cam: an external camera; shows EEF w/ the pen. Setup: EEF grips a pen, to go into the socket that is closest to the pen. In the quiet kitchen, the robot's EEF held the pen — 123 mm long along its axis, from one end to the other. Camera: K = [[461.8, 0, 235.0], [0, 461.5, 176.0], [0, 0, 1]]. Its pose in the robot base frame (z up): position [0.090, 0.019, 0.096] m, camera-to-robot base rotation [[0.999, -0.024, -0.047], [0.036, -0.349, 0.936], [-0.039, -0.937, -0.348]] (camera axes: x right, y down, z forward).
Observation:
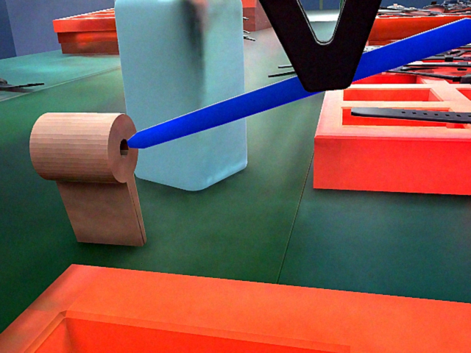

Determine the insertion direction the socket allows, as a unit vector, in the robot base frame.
[-0.99, 0.17, 0.00]

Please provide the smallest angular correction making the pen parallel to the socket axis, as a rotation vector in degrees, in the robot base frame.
[3, 18, -2]

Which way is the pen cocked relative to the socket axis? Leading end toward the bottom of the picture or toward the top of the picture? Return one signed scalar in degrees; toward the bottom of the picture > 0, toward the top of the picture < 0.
18

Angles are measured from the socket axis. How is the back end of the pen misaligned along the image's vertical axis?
Tilted up

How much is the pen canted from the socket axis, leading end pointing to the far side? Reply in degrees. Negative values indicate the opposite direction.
4

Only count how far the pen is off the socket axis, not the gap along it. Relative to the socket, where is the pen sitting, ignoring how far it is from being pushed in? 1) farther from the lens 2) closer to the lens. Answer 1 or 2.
2

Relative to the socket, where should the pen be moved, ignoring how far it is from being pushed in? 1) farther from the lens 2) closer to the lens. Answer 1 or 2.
1

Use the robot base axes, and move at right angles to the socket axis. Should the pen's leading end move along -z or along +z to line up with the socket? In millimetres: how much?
2.3 mm -z

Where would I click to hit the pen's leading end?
(129, 144)

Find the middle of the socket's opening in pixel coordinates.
(124, 148)

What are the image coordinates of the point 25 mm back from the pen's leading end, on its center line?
(188, 124)

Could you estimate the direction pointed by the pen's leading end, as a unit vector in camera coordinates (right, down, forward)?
[-0.92, 0.27, 0.27]

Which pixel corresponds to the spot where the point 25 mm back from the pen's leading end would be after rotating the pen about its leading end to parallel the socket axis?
(192, 145)

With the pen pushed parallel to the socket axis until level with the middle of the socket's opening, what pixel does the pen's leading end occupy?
(121, 143)
